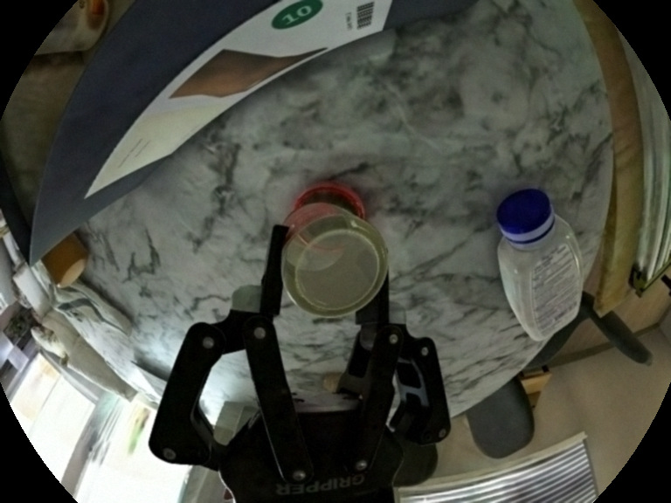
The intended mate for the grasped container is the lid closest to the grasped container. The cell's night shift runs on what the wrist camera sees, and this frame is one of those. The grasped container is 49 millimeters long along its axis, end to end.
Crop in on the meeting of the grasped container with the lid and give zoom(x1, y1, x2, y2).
zoom(230, 170, 400, 340)
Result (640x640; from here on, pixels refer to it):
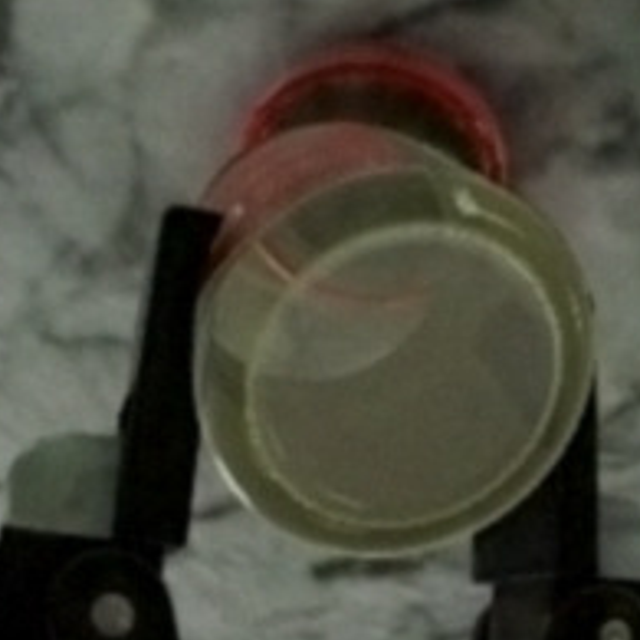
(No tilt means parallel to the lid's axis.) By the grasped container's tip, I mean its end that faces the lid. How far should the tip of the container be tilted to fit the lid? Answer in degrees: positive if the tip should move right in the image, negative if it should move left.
+16°
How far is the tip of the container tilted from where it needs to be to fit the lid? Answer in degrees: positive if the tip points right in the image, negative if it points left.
-16°
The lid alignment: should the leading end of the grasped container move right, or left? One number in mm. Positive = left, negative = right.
-4.2
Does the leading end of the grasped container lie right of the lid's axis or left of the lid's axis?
Left
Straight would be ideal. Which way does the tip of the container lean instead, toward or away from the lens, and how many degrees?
Away from the lens, 18°
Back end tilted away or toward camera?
toward
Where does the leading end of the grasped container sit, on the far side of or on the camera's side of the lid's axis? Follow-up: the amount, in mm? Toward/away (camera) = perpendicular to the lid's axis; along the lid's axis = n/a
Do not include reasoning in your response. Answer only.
Far side, 5.3 mm
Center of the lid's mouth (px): (366, 194)
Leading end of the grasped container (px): (319, 256)
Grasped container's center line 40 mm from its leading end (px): (389, 358)
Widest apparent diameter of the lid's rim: 248 px
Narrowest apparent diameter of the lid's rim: 222 px
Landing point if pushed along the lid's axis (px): (333, 214)
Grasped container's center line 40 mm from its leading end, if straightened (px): (263, 427)
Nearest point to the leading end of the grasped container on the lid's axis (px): (355, 235)
